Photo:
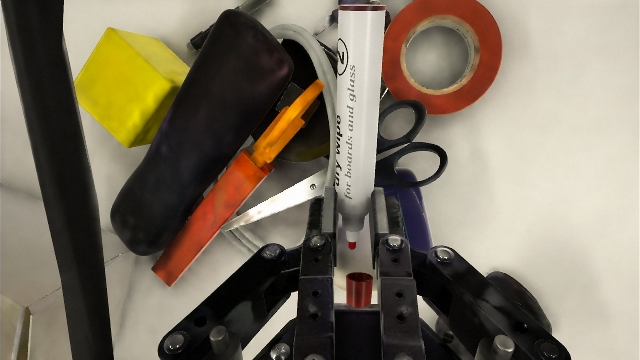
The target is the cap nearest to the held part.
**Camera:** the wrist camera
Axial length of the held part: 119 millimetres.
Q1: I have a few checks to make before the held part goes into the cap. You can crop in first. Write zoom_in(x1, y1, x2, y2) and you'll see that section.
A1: zoom_in(280, 170, 420, 310)
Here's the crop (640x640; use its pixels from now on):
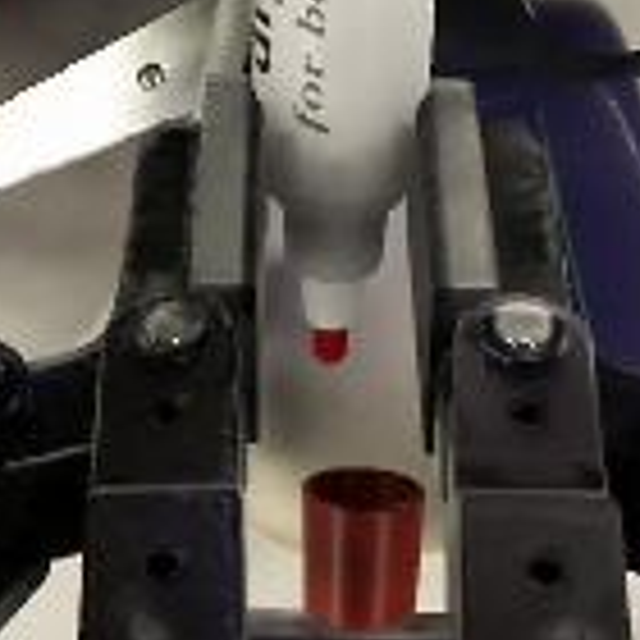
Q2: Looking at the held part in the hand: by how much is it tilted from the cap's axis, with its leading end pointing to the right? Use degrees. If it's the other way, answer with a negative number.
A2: -1
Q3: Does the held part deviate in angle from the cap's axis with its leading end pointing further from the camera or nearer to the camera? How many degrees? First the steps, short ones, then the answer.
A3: If it were straight, the held part would be seen about 74° from end-on
It's seen about 55° from end-on
Its rear end leans 74 - 55 = 19° nearer to the camera, so its leading end points further from the camera
Answer: 19° further
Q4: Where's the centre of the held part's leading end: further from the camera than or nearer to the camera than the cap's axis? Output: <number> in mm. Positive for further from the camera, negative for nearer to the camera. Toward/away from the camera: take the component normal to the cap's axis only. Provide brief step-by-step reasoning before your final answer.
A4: Leading end at (329, 359), cap at (364, 487)
Gap along the axis ≈ 16.5 mm
Pushed straight in, it lands at (324, 496)
Its miss has a component of 11.6 px nearer to the camera
Scale that way ≈ 2.99 px/mm
Offset = 11.6 / 2.99 = 3.9 mm
Answer: -3.9
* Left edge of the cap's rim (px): (311, 484)
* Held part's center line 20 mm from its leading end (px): (335, 212)
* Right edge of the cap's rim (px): (417, 490)
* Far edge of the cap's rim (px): (364, 469)
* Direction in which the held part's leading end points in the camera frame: [0.00, 0.90, 0.43]
